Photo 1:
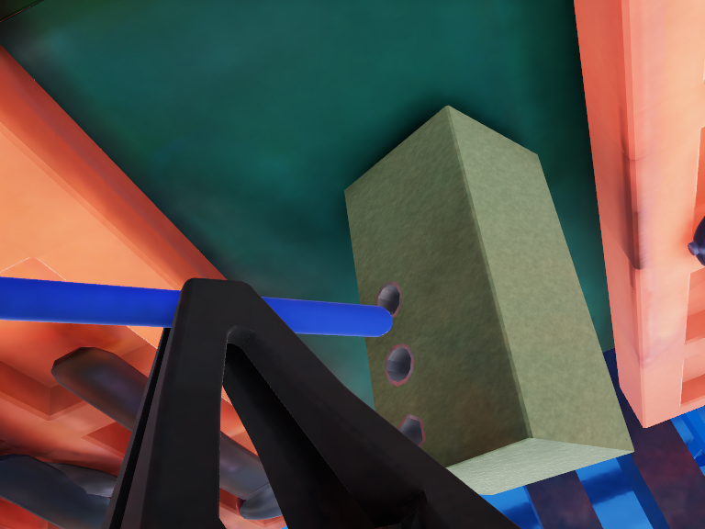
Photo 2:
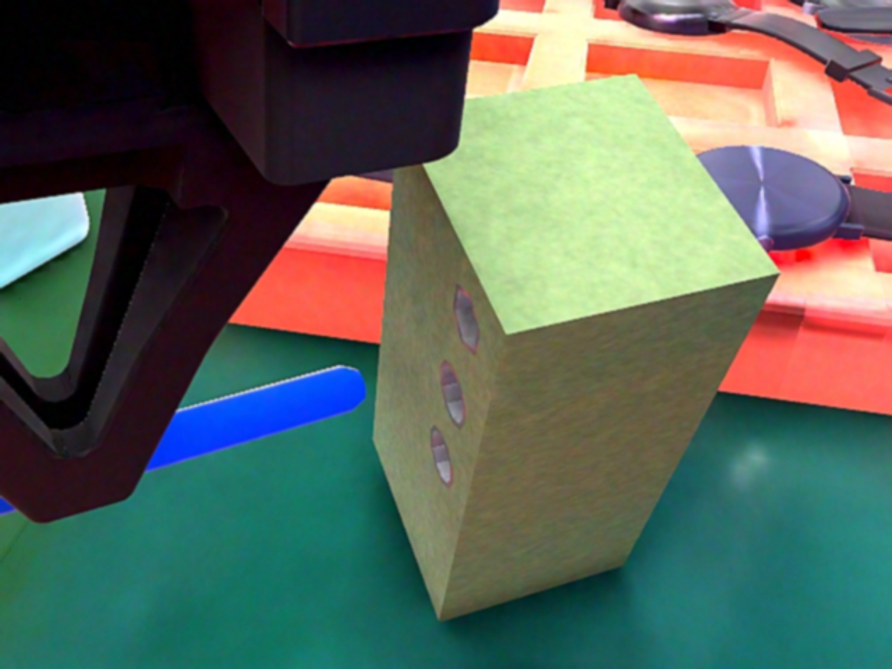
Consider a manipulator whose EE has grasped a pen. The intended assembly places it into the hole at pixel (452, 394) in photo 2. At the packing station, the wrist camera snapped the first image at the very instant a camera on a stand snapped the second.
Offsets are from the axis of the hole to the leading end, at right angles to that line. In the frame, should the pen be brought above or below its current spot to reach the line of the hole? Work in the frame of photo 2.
Below
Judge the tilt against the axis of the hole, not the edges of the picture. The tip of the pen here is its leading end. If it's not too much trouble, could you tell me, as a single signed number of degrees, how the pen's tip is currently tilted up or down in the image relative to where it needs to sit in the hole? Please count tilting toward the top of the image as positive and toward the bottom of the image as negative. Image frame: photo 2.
+3°
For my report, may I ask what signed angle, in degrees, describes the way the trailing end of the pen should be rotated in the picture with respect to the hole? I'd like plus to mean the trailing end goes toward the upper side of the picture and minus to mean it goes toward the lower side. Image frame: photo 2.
+3°
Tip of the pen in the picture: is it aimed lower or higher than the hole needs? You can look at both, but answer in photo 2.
higher
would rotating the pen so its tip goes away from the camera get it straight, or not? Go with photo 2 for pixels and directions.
no
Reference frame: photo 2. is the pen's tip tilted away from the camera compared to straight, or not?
yes
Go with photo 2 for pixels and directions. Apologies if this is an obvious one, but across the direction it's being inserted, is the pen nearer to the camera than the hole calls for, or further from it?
further
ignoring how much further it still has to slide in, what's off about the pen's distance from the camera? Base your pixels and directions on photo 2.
it's too far
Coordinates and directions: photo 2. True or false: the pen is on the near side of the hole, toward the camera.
False
